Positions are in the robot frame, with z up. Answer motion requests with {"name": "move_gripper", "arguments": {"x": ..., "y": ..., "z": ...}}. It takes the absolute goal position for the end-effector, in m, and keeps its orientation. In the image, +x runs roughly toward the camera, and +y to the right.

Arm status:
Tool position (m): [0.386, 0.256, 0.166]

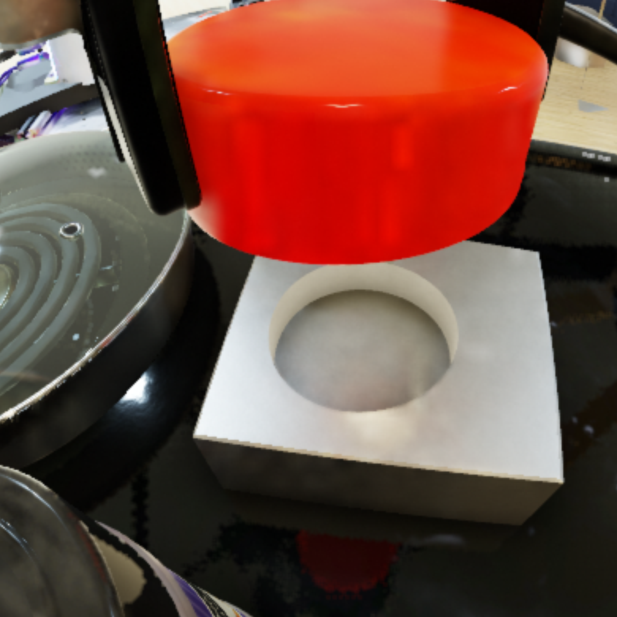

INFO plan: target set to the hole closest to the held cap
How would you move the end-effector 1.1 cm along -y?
{"name": "move_gripper", "arguments": {"x": 0.386, "y": 0.245, "z": 0.166}}
